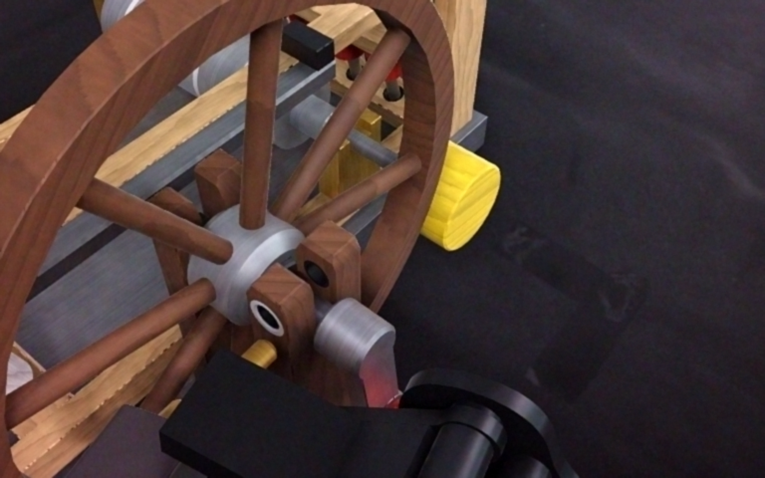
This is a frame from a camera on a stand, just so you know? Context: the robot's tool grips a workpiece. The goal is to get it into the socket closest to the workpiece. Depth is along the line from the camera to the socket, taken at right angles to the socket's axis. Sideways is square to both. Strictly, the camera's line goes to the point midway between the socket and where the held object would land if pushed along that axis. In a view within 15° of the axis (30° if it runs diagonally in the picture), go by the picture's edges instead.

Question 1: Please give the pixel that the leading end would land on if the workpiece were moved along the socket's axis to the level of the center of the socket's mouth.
[281, 335]
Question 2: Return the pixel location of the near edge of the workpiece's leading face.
[273, 343]
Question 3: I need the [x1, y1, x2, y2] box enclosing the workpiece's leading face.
[260, 336, 279, 355]
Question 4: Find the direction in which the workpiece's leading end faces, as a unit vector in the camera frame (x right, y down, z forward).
[0.62, -0.60, 0.51]
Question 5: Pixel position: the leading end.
[270, 346]
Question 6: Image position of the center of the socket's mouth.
[267, 318]
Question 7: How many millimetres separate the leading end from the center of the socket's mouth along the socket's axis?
3 mm
